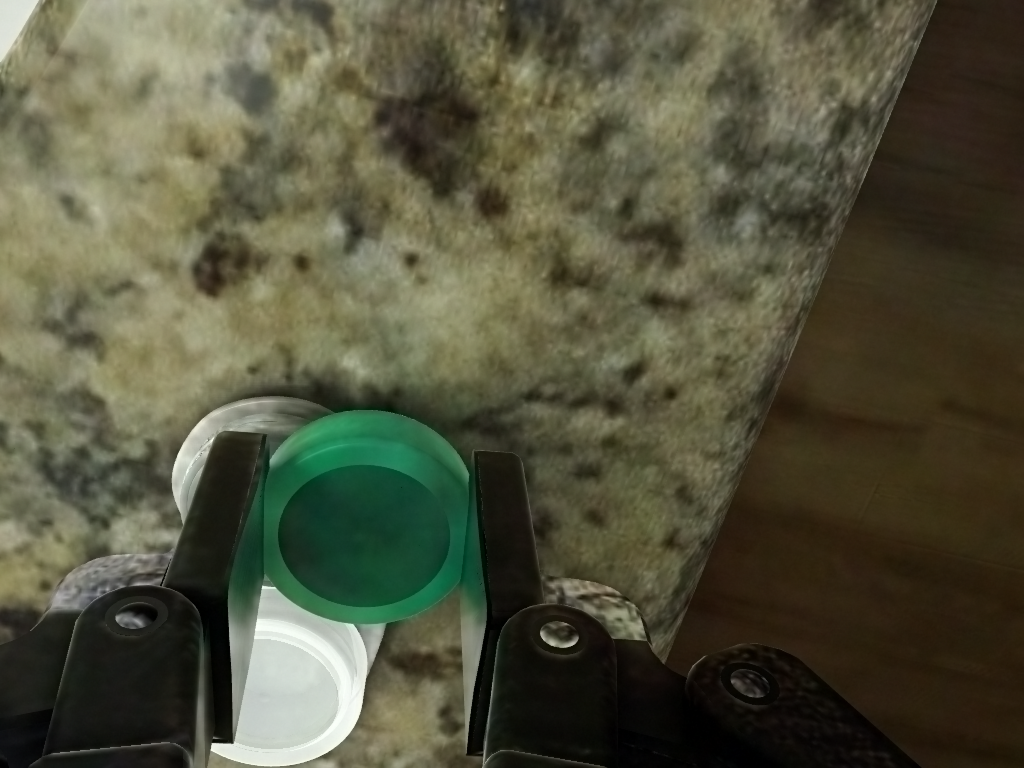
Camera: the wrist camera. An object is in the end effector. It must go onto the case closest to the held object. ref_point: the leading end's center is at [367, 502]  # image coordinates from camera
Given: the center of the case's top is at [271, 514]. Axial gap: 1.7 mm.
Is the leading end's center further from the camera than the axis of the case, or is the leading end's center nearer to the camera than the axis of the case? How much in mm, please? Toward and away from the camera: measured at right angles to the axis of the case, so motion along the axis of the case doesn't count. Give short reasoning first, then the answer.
Leading end at [367, 502], case at [271, 514]
Gap along the axis ≈ 1.7 mm
Pushed straight on, it lands at [369, 496]
Its miss has a component of 40.1 px nearer to the camera
Scale that way ≈ 5.73 px/mm
Offset = 40.1 / 5.73 = 7.0 mm
Final answer: 7.0 mm nearer
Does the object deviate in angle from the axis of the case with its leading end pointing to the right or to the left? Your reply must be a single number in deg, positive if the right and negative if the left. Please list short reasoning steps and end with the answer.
Leading end at [367, 502]
10 mm back along its center line: [364, 542]
If it were straight, that would be at [360, 542]
The difference has a component of 3.8 px to the right
At about 7.35 px/mm, that's 3.8 / 7.35 = 0.5 mm
Its rear end leans asin(0.5 / 10) = 3° that way, so its leading end points to the left
Final answer: -3
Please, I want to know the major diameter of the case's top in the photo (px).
185
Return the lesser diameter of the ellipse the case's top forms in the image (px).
151
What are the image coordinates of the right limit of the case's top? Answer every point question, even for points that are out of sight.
[361, 535]
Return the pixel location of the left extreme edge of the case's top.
[179, 493]
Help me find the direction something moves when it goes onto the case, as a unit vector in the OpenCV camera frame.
[-0.02, -0.44, 0.90]
